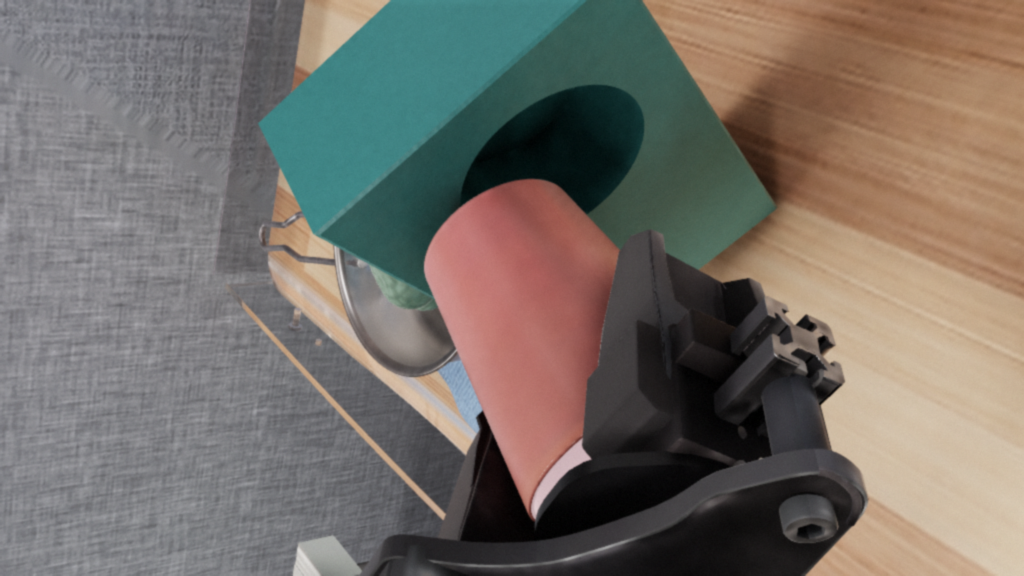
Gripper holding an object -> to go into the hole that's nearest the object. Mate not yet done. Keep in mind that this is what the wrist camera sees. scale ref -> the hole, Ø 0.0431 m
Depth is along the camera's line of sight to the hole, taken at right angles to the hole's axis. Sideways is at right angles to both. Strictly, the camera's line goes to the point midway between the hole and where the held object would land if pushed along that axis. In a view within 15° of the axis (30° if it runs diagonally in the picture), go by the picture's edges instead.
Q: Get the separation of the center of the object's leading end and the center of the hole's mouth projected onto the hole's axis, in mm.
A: 9.6 mm
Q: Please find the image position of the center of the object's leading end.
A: (497, 239)
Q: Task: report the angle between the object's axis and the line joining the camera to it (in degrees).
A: 55 degrees
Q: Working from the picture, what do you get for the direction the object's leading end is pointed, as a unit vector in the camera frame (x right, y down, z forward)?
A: [-0.46, -0.71, 0.53]
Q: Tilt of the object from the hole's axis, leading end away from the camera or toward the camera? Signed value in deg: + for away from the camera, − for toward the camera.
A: 1
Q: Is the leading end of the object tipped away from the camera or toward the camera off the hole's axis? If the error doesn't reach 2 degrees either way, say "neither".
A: neither
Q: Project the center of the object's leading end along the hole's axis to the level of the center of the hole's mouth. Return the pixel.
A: (476, 206)
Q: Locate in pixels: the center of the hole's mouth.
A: (554, 169)
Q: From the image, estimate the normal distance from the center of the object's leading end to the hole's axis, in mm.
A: 18.1 mm
